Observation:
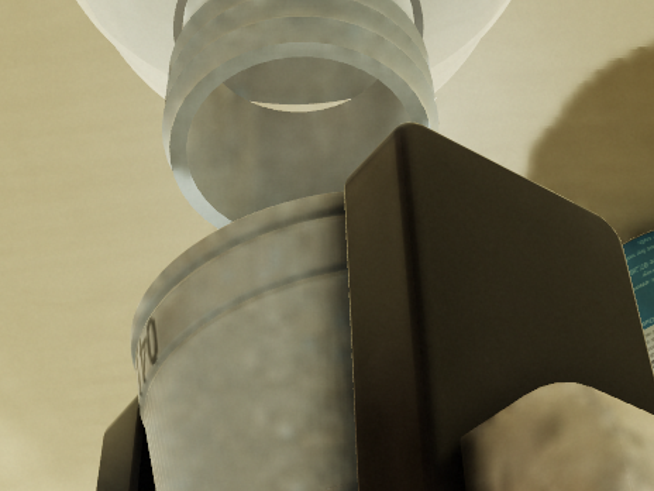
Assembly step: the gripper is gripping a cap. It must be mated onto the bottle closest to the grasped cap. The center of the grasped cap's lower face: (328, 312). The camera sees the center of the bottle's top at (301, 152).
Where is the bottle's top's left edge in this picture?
(167, 156)
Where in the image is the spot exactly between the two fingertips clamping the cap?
(344, 323)
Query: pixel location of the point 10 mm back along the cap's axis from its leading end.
(352, 420)
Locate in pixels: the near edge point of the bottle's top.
(297, 40)
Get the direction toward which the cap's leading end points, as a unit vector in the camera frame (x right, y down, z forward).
[-0.20, -0.70, 0.68]
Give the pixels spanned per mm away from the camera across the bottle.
8.4
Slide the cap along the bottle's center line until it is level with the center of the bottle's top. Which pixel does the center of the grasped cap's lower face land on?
(322, 156)
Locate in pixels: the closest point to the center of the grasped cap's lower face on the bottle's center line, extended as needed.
(305, 307)
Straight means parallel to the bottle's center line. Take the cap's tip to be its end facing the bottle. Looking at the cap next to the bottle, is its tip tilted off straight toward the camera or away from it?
Its tip is tilted off toward the camera.
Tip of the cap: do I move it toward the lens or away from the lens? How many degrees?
Away from the lens, 12.4°
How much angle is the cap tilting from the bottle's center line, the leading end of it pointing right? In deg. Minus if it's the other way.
-8.6
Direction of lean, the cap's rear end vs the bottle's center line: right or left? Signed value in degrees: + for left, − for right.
-8.6
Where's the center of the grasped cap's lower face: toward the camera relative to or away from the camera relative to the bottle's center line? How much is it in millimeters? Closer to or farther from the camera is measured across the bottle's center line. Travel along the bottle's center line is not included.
1 mm away
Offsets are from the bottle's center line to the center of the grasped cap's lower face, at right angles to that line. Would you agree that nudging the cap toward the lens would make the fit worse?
No
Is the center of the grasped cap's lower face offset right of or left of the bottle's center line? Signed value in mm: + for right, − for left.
2
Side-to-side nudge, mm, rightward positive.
-2 mm
